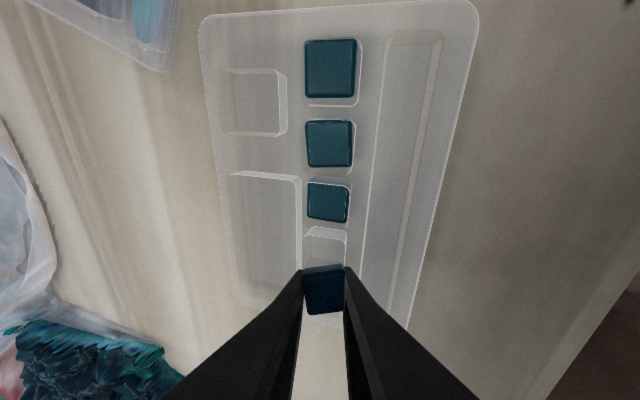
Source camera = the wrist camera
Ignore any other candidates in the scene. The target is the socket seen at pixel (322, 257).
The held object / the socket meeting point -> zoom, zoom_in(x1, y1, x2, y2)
zoom_in(270, 200, 410, 340)
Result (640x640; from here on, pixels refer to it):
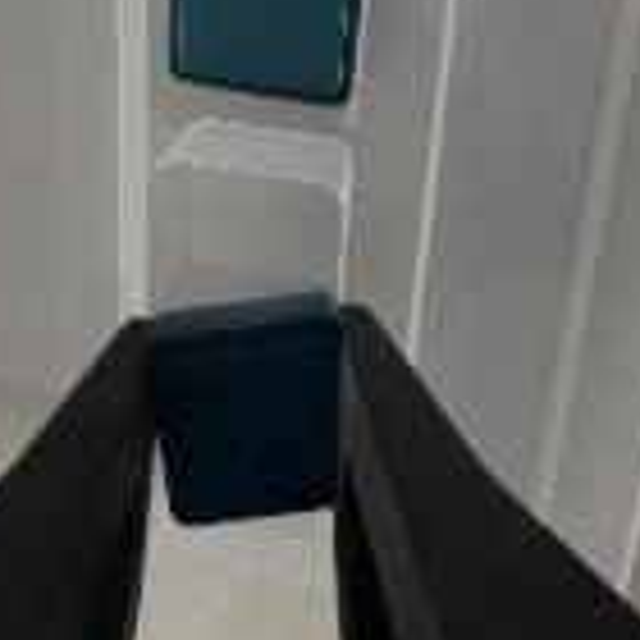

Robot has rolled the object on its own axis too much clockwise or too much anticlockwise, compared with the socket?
anticlockwise

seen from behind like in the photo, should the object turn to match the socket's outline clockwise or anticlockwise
clockwise

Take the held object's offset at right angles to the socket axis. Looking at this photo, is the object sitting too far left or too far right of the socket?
It's sitting too far right.

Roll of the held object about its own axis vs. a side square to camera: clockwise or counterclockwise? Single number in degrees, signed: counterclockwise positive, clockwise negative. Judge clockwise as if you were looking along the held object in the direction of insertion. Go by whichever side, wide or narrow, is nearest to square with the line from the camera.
7

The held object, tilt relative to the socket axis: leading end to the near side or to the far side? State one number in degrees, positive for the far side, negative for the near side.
17

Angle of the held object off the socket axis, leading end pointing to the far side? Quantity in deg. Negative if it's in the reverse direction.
17

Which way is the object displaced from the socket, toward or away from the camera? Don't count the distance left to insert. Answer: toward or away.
away

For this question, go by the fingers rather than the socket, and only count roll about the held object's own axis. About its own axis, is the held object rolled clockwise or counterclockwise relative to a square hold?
counterclockwise

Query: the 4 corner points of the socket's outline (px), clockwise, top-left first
[147, 156], [348, 189], [333, 364], [147, 326]

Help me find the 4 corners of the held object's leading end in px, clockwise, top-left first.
[148, 306], [335, 280], [360, 455], [178, 479]

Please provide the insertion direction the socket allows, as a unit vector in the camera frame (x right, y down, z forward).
[0.25, -0.35, 0.90]

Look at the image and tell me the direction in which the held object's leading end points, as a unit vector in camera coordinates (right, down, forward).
[0.01, -0.14, 0.99]

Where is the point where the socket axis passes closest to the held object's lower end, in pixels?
[225, 303]

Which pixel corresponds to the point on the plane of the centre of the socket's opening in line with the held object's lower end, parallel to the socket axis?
[270, 337]
